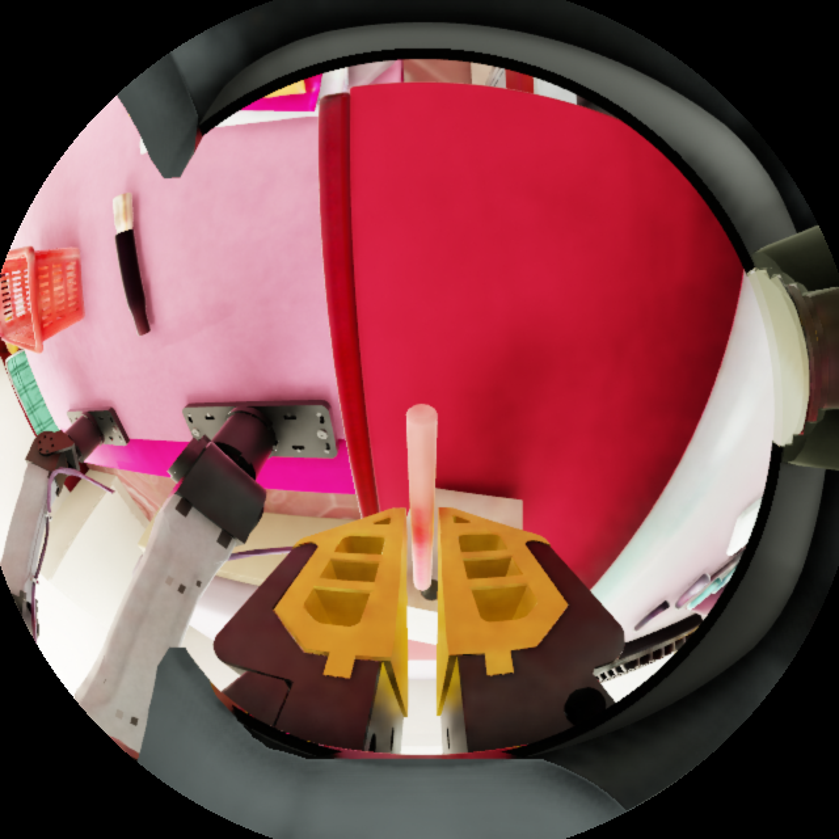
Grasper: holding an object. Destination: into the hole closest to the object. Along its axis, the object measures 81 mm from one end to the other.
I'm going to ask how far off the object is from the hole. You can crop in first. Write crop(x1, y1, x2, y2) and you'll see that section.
crop(350, 530, 490, 670)
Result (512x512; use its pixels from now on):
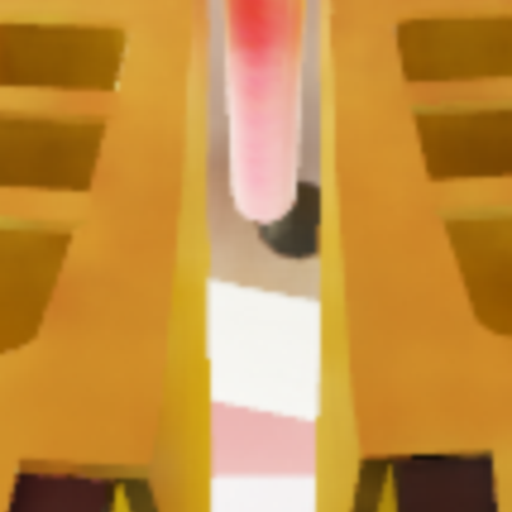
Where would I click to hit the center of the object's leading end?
x=264, y=194
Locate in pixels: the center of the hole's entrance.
x=297, y=219
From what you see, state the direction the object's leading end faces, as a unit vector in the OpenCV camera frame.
[0.01, 0.84, 0.54]
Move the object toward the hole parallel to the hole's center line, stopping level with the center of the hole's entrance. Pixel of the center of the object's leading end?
x=264, y=214
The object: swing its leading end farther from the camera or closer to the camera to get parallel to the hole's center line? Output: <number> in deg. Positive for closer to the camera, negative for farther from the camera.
-1
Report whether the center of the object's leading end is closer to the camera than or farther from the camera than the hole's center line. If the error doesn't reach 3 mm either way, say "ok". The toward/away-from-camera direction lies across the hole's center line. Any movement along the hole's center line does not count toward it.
ok
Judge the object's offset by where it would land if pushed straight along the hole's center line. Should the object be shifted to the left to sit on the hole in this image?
No
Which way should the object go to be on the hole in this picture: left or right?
right
